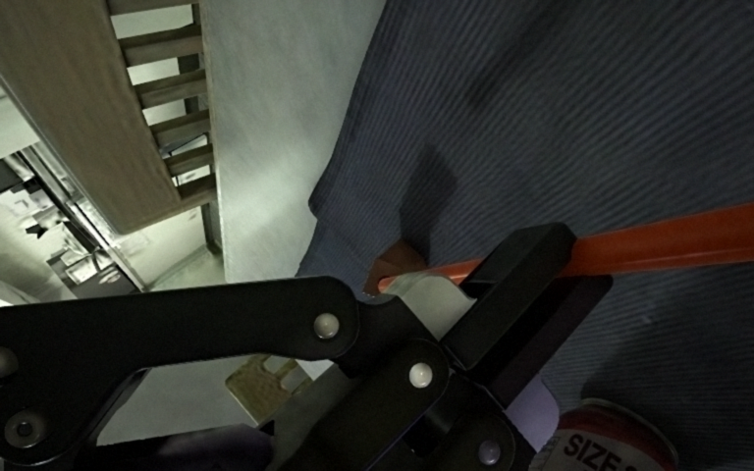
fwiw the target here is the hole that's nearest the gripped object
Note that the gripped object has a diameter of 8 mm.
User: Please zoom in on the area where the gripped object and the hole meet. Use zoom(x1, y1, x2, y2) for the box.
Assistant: zoom(330, 240, 430, 340)
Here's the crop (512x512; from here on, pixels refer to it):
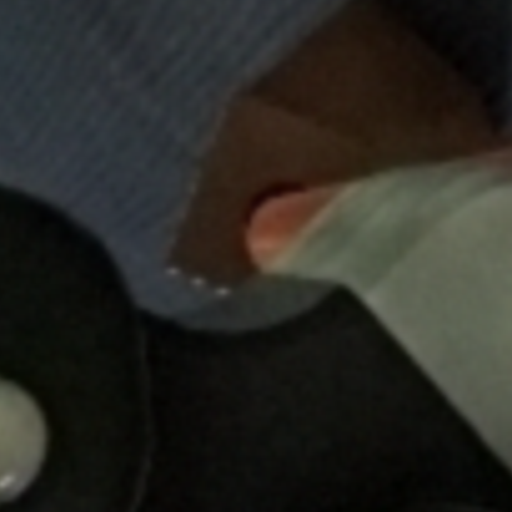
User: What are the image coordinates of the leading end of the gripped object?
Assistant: (285, 238)
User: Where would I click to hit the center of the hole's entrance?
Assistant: (284, 225)
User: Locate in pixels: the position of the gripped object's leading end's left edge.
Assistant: (246, 237)
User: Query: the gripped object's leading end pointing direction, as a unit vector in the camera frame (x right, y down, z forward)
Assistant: [-0.30, 0.16, 0.94]
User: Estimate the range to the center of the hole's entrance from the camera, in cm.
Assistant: 24.2 cm
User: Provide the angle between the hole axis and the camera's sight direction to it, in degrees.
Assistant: 2 degrees
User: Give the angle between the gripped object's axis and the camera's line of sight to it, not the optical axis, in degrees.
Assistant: 19 degrees
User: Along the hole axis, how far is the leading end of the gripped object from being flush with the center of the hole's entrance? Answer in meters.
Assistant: Unclear when looking along the axis: about 0.0100 to 0.0350 m. A look from the side would settle it.
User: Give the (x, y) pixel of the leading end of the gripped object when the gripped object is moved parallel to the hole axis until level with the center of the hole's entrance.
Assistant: (284, 228)
